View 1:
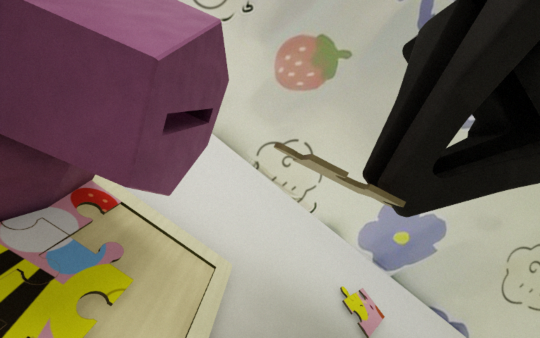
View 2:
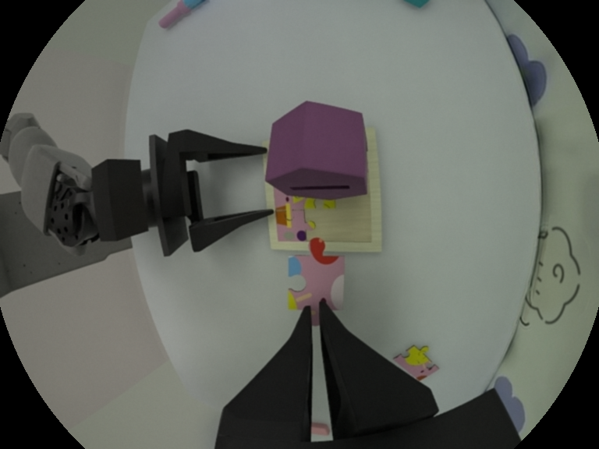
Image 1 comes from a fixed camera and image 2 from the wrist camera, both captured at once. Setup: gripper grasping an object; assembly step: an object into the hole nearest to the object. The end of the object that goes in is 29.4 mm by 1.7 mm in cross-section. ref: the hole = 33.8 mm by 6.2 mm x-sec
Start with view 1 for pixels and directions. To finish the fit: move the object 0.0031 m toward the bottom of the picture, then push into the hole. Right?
Not yet. Tilt the object's back end 3° toward the top of the picture and 4° to the near side, pivoting on its leading end. Twist it 18° counterclockwise, as seen from its back end. Then make that move, and slide it straight in.
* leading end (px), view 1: (274, 144)
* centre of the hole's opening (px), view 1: (192, 119)
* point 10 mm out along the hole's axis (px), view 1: (220, 131)
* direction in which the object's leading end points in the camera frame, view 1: [-0.89, -0.44, -0.09]
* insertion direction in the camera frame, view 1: [-0.92, -0.40, -0.02]
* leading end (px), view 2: (316, 237)
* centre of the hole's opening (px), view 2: (319, 187)
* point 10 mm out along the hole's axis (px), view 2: (318, 205)
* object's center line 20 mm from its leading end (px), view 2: (316, 275)
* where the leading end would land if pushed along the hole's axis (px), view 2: (319, 186)
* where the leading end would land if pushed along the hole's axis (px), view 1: (196, 110)
